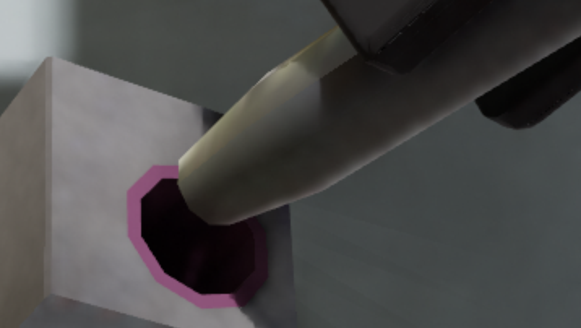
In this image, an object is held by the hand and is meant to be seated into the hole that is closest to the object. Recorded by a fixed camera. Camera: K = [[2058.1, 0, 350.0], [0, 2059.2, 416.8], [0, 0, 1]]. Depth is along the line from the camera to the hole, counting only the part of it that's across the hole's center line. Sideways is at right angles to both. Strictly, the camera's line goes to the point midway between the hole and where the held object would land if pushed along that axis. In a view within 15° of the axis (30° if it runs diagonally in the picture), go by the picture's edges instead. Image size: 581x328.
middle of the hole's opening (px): [198, 235]
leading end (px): [211, 185]
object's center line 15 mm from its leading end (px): [330, 108]
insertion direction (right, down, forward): [-0.54, 0.44, 0.71]
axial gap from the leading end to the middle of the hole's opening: 2.6 mm
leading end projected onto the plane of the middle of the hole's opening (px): [194, 203]

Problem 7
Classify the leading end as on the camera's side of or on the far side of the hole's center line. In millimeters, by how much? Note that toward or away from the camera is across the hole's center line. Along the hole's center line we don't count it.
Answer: far side, 2.2 mm

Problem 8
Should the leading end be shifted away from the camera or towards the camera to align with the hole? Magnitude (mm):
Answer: towards, 2.2 mm

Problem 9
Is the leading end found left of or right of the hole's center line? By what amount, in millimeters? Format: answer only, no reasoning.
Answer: left, 1.9 mm

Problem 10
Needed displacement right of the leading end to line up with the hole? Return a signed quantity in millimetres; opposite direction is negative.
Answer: 1.9

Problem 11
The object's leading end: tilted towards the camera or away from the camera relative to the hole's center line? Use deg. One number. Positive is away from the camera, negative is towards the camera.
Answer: 5

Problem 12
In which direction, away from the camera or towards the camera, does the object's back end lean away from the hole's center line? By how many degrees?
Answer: towards, 5°

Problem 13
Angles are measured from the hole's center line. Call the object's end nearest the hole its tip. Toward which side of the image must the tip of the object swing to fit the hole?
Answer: Right

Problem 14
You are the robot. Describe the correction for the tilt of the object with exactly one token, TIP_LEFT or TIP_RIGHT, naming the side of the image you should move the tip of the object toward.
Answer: TIP_RIGHT
